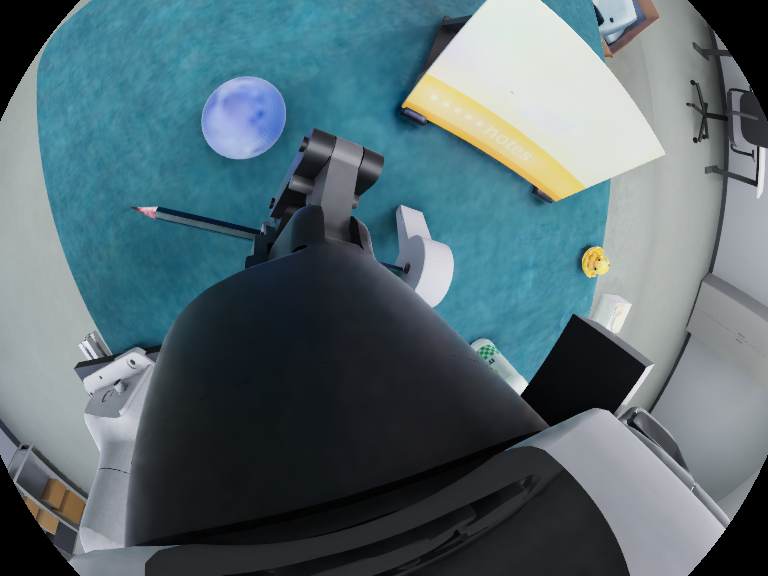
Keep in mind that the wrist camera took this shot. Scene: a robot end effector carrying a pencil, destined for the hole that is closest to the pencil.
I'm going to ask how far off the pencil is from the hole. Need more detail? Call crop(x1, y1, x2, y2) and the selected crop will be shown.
crop(350, 230, 450, 330)
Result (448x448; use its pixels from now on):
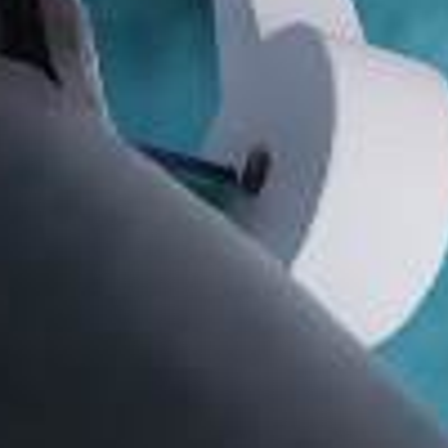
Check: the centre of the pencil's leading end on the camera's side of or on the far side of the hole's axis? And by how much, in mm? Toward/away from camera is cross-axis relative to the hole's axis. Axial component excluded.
Far side, 2.5 mm
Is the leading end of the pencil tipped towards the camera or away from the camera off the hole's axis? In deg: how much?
Away, 9°
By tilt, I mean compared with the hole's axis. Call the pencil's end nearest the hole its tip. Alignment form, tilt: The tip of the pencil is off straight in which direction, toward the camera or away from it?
The tip is off straight by 9° away from the camera.
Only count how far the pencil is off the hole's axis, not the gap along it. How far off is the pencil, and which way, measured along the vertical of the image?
4.7 mm toward the bottom
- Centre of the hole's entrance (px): (256, 170)
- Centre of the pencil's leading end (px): (227, 191)
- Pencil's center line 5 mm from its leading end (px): (203, 185)
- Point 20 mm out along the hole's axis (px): (147, 141)
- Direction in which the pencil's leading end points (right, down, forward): [0.84, 0.19, 0.50]
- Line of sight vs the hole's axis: 66°
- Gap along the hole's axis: 3.0 mm
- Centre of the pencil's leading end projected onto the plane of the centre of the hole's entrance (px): (243, 195)
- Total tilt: 9°
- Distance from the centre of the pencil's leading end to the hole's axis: 5.3 mm
